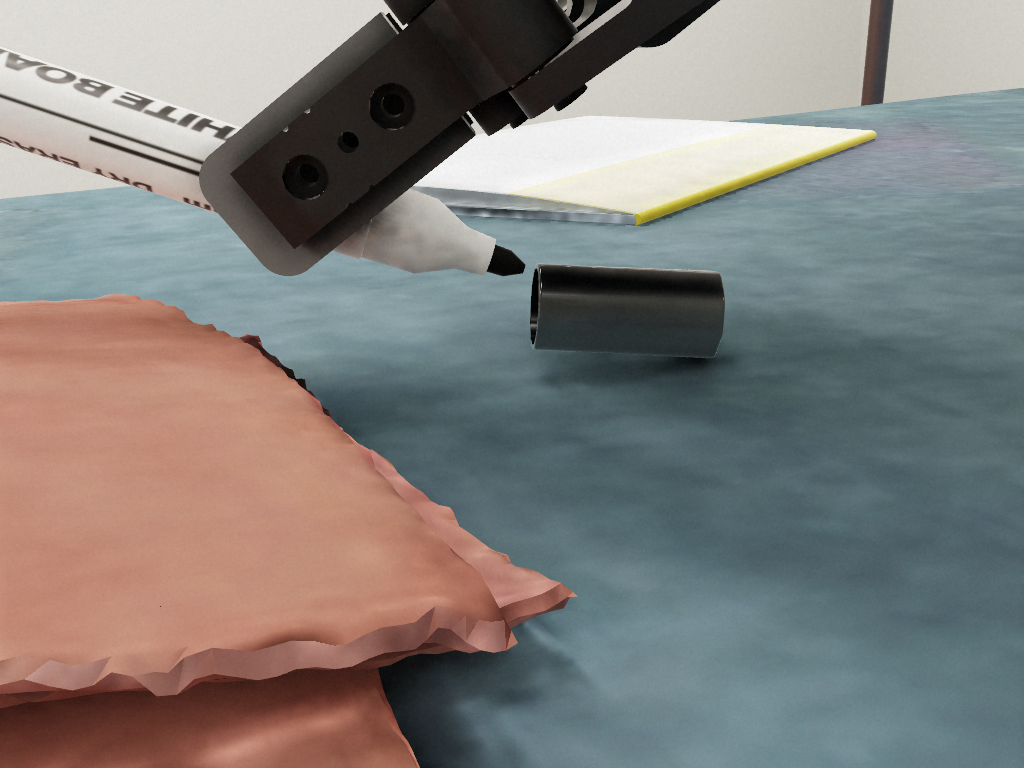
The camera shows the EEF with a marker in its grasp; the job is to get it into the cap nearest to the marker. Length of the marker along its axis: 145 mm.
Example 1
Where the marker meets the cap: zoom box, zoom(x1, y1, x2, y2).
zoom(330, 170, 580, 420)
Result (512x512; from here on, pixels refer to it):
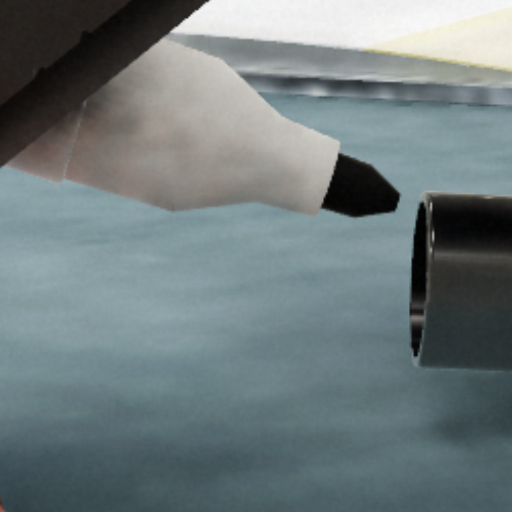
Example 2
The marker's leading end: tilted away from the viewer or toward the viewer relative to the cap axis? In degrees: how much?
away, 2°
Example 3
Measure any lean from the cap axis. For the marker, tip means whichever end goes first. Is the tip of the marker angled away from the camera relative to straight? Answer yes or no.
yes
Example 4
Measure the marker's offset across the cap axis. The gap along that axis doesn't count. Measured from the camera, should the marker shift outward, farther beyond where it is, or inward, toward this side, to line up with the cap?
Outward
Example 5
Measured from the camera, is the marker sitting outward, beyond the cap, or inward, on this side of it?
Inward
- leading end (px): [397, 202]
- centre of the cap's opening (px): [418, 279]
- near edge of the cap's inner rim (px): [427, 281]
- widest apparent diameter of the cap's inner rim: 156 px
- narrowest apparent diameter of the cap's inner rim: 16 px
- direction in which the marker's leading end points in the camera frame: [0.94, 0.30, 0.14]
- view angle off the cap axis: 84°
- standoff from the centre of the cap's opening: 0.25 cm
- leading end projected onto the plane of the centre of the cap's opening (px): [428, 204]
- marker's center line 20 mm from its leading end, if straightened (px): [149, 191]
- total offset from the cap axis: 0.77 cm
